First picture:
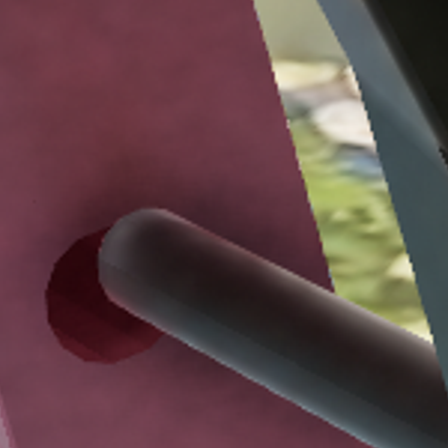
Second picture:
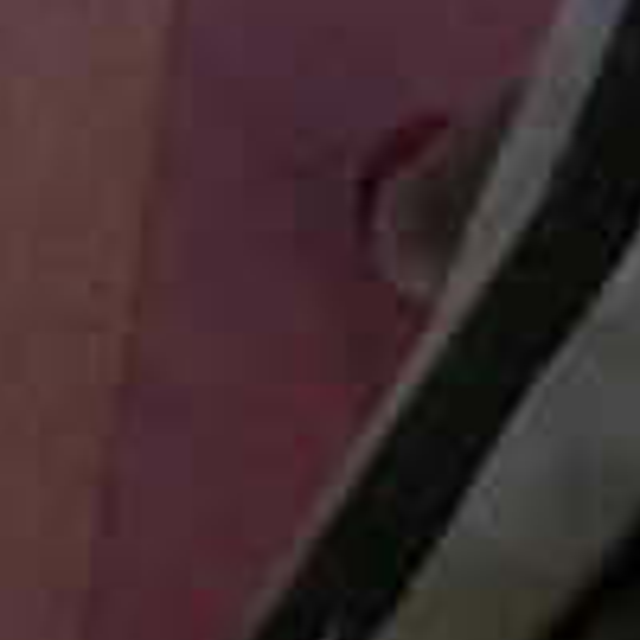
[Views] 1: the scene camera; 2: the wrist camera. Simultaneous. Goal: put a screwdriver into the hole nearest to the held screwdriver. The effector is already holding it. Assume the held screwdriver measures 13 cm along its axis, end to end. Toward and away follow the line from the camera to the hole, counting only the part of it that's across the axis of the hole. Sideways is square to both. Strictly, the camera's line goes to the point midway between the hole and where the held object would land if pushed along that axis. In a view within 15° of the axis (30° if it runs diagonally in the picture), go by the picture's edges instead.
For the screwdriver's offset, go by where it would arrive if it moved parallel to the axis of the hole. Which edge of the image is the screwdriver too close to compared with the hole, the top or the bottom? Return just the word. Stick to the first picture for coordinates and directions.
top
